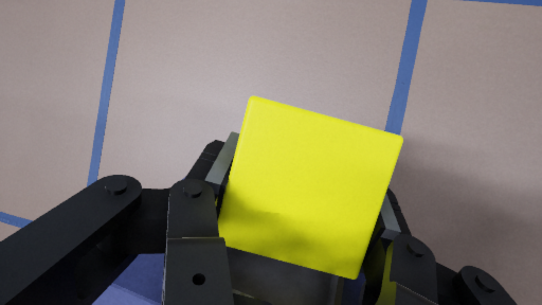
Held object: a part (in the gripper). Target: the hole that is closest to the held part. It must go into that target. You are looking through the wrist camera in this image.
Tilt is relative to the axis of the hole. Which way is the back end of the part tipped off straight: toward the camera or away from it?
The back end is tipped away from the camera.

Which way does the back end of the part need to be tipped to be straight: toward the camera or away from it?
The back end needs to be tipped toward the camera.

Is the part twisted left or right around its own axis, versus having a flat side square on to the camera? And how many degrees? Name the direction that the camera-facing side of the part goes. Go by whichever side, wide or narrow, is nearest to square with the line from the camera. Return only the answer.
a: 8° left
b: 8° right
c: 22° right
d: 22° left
b

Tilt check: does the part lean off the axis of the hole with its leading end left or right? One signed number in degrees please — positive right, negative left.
-5

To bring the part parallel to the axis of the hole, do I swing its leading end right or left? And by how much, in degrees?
right, 5°

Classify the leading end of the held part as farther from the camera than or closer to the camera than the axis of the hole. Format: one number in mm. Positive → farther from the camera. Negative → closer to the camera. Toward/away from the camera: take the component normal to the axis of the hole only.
-5.4

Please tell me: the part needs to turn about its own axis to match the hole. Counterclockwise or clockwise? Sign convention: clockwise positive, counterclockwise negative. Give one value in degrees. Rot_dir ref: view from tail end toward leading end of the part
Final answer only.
14
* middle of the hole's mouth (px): [279, 244]
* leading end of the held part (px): [283, 232]
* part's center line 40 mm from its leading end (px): [310, 137]
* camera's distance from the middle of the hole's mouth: 13.8 cm
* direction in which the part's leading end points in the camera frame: [-0.26, 0.96, 0.14]
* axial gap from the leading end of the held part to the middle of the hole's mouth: 13.2 mm
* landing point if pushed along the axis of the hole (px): [278, 254]
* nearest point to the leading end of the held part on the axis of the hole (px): [283, 222]
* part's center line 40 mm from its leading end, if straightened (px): [299, 146]
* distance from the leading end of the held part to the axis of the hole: 5.5 mm
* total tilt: 22°
